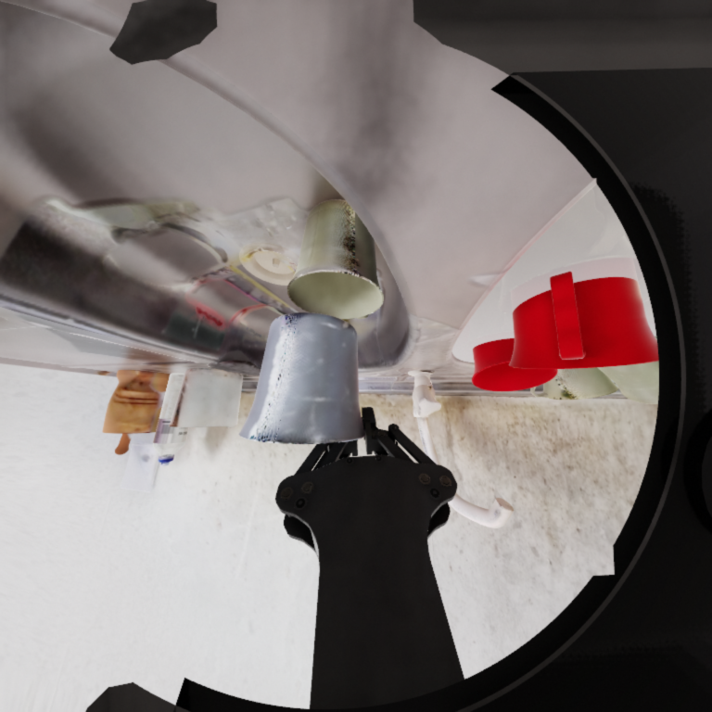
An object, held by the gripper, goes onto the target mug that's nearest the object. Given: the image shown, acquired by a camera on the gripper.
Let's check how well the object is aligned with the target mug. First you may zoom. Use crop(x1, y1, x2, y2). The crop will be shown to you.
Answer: crop(100, 110, 450, 460)
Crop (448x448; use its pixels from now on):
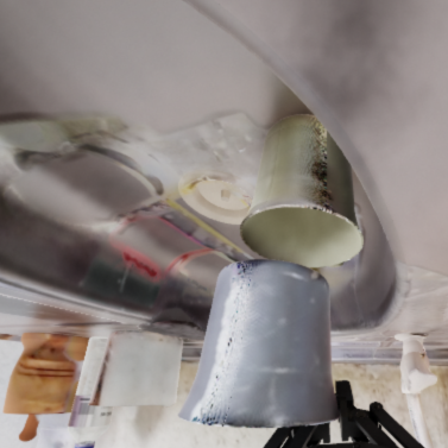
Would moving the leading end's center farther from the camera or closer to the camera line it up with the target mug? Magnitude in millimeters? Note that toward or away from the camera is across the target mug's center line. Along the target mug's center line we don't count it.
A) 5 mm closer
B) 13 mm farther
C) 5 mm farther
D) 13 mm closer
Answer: B
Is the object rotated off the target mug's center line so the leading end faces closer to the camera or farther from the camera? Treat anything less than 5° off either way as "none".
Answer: none
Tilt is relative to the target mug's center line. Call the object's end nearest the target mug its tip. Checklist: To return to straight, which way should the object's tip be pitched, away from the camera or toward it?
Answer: The tip should be pitched 2° away from the camera.
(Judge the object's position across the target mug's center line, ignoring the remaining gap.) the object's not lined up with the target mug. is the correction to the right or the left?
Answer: to the right
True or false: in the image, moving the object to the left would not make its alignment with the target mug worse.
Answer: False
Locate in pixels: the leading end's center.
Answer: (276, 276)
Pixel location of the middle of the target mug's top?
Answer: (302, 243)
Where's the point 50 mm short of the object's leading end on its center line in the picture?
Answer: (270, 353)
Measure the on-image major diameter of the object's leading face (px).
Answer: 97 px
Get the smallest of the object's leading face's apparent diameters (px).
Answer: 33 px
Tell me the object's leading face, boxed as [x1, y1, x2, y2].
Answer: [226, 256, 323, 290]
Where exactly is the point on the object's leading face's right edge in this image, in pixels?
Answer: (323, 280)
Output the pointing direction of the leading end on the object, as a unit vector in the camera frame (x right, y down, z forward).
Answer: [0.03, -0.98, 0.21]
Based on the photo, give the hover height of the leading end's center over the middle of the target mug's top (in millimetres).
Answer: 33 mm
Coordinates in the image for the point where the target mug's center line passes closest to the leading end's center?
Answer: (300, 285)
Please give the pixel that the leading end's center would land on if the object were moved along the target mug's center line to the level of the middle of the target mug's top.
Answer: (280, 231)
